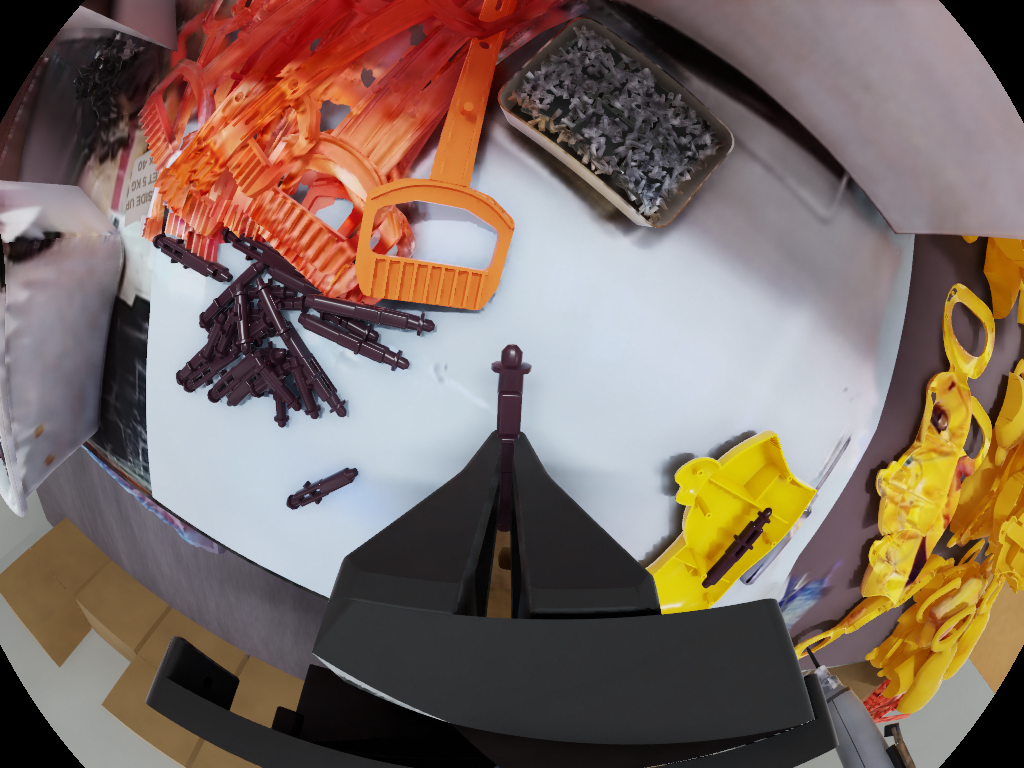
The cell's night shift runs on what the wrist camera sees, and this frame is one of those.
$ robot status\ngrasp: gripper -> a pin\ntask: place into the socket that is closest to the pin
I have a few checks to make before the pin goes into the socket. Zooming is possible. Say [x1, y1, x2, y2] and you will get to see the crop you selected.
[400, 440, 570, 610]
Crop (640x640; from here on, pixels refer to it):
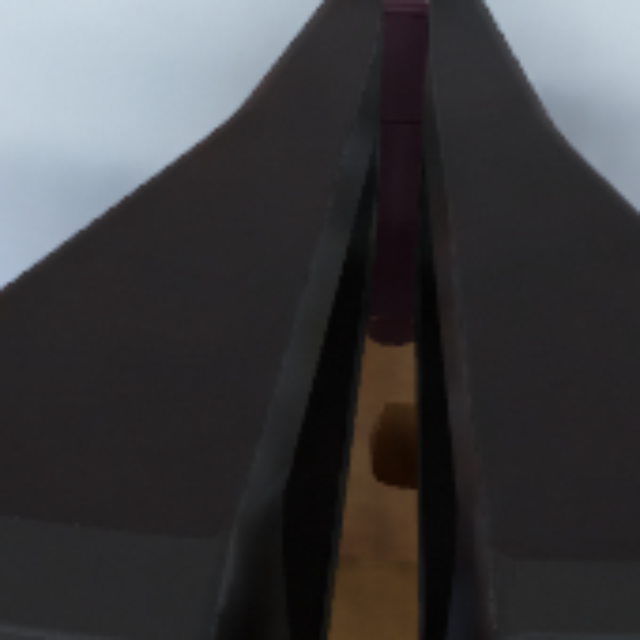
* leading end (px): x=393, y=330
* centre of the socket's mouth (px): x=420, y=446
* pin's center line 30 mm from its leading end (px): x=405, y=58
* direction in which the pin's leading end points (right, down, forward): [-0.04, 0.94, 0.33]
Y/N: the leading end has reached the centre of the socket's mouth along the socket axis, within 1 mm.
no
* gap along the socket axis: 15 mm
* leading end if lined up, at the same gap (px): x=443, y=335
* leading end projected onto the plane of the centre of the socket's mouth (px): x=374, y=441
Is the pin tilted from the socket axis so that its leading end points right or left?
right
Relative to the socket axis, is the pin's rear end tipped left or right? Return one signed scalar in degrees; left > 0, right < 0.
6
